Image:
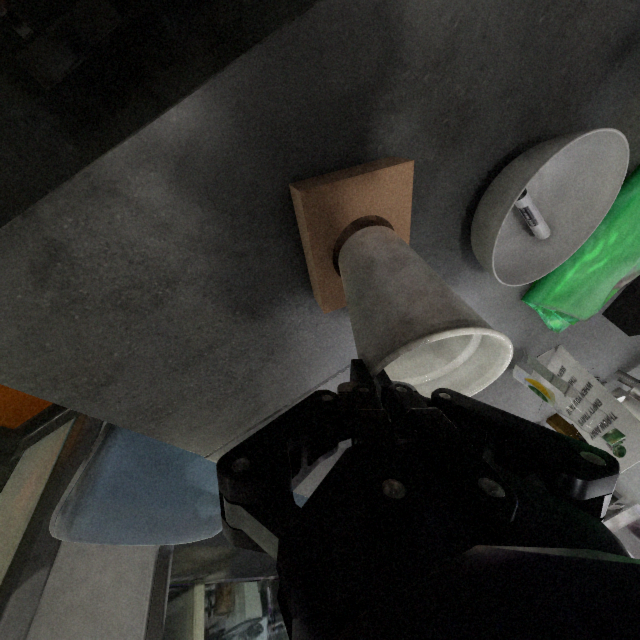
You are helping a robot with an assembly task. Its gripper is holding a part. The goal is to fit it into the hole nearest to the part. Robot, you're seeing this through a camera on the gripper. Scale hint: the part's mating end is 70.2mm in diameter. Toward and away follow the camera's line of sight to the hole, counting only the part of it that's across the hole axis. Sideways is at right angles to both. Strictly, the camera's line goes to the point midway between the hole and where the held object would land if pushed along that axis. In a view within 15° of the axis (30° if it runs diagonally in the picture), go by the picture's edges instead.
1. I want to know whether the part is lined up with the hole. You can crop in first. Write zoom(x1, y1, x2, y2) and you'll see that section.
zoom(240, 110, 610, 480)
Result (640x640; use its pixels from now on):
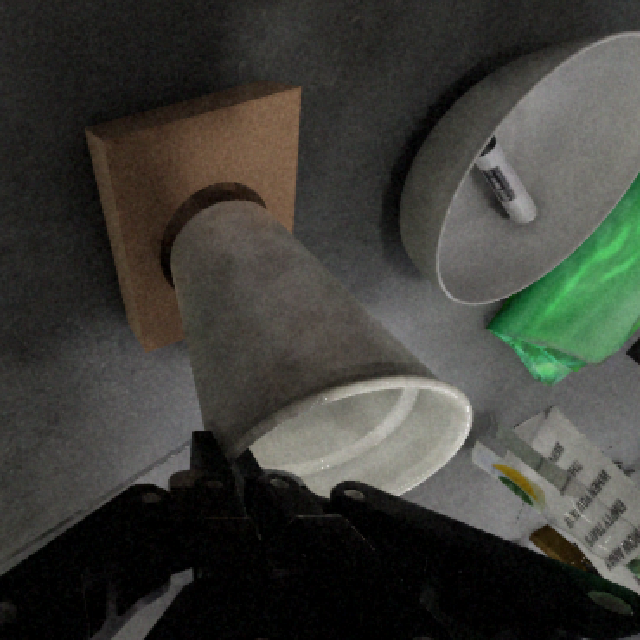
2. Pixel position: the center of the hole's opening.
(216, 245)
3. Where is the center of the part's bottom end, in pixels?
(224, 252)
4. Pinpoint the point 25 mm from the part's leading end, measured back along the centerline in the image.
(236, 276)
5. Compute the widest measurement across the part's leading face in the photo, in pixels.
115
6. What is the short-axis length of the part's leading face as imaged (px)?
90
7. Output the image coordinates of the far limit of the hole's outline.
(251, 273)
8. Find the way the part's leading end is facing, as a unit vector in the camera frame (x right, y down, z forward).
[-0.14, -0.70, 0.70]
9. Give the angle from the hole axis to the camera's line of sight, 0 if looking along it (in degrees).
36
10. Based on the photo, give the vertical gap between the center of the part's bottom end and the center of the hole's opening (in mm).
10.7
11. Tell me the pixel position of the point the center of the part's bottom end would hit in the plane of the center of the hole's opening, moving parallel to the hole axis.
(215, 245)
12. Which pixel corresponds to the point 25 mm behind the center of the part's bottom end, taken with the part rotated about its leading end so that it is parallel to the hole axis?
(245, 269)
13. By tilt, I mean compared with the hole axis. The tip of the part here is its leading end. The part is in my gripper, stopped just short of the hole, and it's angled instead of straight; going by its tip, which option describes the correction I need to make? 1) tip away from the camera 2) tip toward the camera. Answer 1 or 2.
2
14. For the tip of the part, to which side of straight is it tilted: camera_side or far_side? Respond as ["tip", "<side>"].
["tip", "far_side"]
